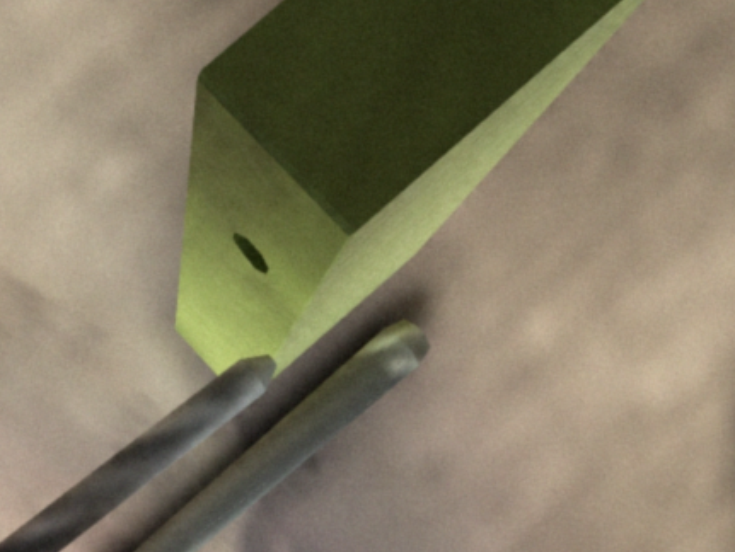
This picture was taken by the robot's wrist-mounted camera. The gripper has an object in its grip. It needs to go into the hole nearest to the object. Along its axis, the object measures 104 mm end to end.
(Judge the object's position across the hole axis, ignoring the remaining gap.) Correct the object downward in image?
No
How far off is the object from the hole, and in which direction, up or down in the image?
11.2 mm down
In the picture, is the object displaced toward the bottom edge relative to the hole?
Yes
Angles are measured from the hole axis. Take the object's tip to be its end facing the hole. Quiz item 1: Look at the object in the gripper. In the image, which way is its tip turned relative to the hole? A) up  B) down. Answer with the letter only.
B
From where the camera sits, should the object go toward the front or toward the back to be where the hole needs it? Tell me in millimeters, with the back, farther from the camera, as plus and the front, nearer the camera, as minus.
-5.8 mm
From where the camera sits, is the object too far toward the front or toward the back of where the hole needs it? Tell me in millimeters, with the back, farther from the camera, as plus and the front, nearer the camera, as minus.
+5.8 mm
